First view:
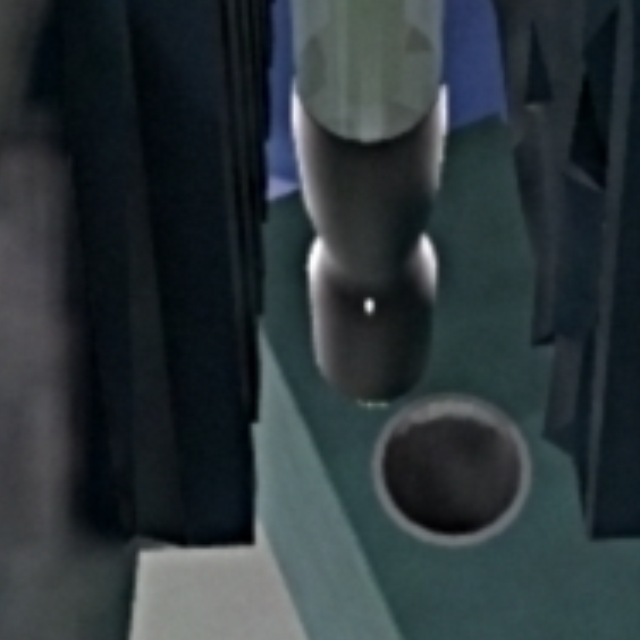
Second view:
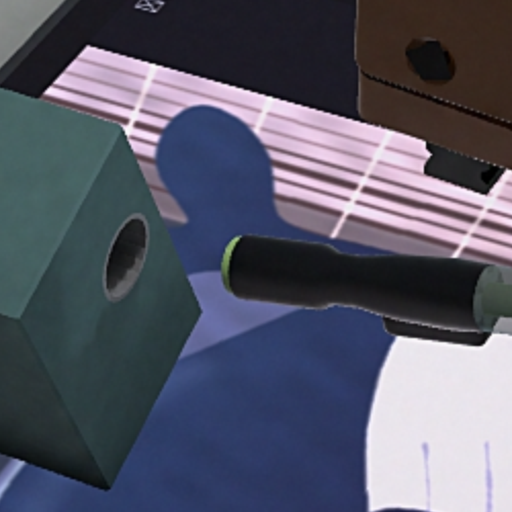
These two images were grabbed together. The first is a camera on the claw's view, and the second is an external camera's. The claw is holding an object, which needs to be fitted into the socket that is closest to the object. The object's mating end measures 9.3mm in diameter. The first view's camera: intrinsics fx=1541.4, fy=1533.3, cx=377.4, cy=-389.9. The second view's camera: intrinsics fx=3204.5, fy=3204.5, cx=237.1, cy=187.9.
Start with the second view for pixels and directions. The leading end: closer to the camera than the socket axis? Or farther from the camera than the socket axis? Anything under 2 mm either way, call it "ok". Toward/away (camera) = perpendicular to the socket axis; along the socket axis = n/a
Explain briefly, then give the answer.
The second view: leading end at (236, 265), socket at (126, 257)
The first view: leading end at (373, 350), socket at (451, 465)
Let g be the gap along the axis, d the offset away from the second view's camera, and s the offset downward in the second view
s ≈ -3.7 mm
In the second view it looks 15.4 mm out along the axis: 0.91 g + 0.4 d = 15.4
In the first view it looks -6.2 mm across the axis (right is positive): -0.78 d + 0.62 s = -6.2
Solving: g = 14.7 mm, d = 5.0 mm
=> farther

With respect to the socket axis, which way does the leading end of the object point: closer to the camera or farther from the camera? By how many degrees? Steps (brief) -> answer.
If it were straight, the object would be seen about 68° from end-on
It's seen about 59° from end-on
Its back end leans 68 - 59 = 9° closer to the camera, so its leading end points farther from the camera
=> farther, 9 degrees

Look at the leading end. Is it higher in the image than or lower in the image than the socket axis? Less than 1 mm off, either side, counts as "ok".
higher

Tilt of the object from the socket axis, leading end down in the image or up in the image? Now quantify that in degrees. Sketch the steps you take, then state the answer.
Leading end at (236, 265)
30 mm back along its center line: (421, 289)
If it were straight, that would be at (426, 326)
The difference has a component of 33.2 px up in the image
At about 7.19 px/mm, that's 33.2 / 7.19 = 4.6 mm
Its back end leans asin(4.6 / 30) = 9° that way, so its leading end points down in the image
=> down, 9 degrees

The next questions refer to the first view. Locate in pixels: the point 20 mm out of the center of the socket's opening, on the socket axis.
(451, 311)

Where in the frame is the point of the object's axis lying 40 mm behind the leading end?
(368, 77)

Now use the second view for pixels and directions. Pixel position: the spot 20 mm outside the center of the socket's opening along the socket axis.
(249, 297)

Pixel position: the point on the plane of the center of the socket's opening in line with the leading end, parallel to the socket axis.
(147, 237)

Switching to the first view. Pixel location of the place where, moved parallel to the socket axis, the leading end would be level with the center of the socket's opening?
(378, 461)

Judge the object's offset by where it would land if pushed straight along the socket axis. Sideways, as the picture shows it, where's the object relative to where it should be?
Too far left
